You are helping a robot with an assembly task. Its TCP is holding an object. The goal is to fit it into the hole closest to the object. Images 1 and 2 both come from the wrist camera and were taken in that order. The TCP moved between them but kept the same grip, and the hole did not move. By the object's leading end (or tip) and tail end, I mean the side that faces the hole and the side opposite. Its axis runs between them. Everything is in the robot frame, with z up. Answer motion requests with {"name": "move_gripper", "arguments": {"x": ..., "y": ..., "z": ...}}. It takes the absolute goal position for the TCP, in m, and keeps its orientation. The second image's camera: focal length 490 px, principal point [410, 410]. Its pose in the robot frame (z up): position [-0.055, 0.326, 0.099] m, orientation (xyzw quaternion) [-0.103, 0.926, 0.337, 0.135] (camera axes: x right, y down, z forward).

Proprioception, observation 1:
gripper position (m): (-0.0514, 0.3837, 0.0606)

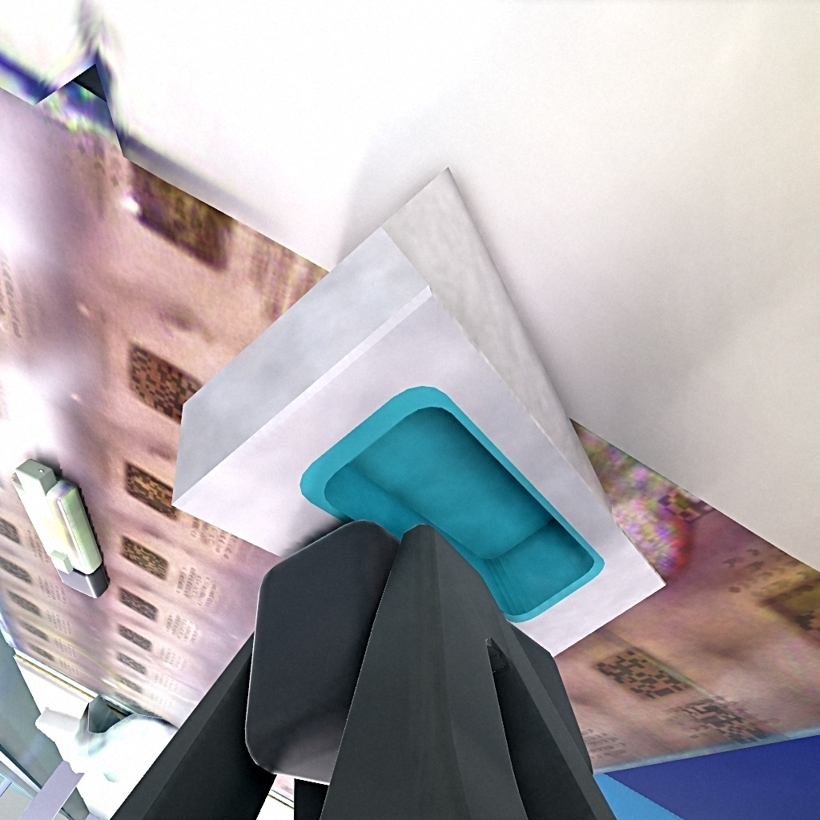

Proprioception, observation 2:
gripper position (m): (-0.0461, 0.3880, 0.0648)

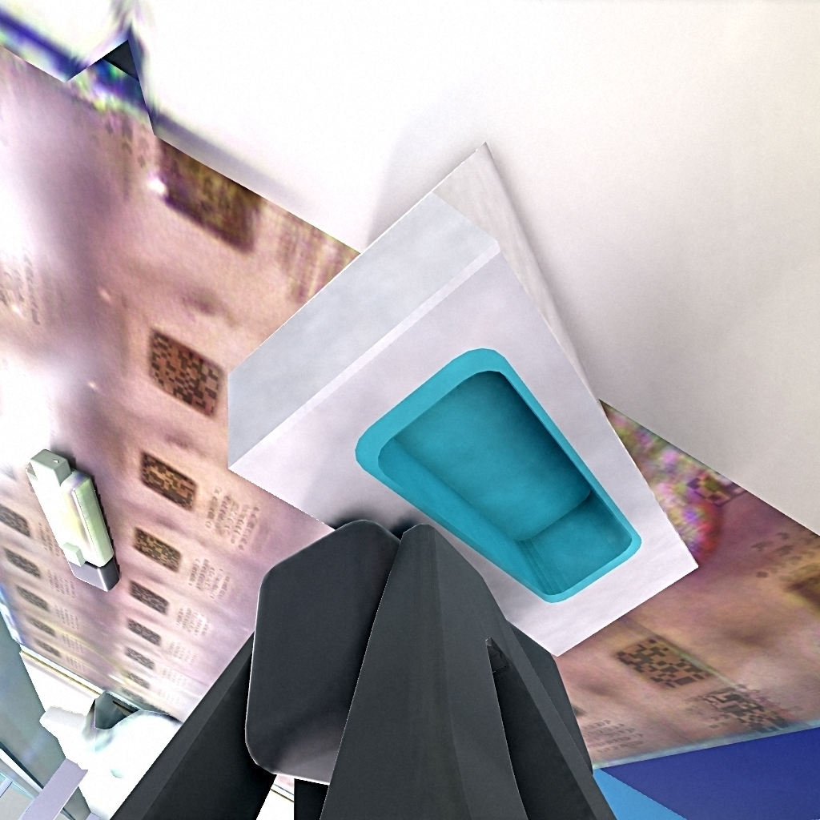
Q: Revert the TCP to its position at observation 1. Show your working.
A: Now at (-0.0461, 0.3880, 0.0648)
Move by (-0.0053, -0.0043, -0.0042)
x: -0.0461 - 0.0053 = -0.0514
y: 0.3880 - 0.0043 = 0.3837
z: 0.0648 - 0.0042 = 0.0606
=> {"name": "move_gripper", "arguments": {"x": -0.0514, "y": 0.3837, "z": 0.0606}}
